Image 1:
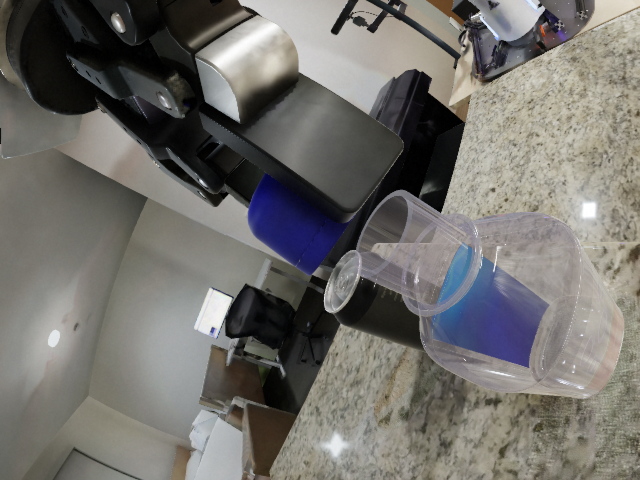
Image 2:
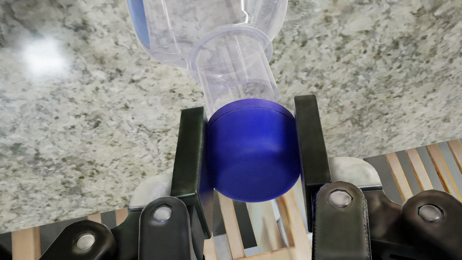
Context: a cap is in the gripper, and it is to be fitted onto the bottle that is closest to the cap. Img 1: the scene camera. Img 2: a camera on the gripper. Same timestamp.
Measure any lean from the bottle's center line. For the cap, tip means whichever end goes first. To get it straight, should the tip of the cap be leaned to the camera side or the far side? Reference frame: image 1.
Lean it 15° to the far side.
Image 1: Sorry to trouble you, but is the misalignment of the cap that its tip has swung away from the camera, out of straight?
No
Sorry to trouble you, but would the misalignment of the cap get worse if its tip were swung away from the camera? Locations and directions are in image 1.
No
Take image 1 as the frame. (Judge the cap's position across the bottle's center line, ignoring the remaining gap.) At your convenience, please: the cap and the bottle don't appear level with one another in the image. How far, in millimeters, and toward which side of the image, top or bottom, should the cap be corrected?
Toward the top, 3 mm
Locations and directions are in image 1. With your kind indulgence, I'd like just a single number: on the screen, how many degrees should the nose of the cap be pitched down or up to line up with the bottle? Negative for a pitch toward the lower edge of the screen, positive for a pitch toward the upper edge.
+7°
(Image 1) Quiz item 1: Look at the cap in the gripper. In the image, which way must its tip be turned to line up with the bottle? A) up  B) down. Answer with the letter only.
A
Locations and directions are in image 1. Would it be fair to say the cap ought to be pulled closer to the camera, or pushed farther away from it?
pushed
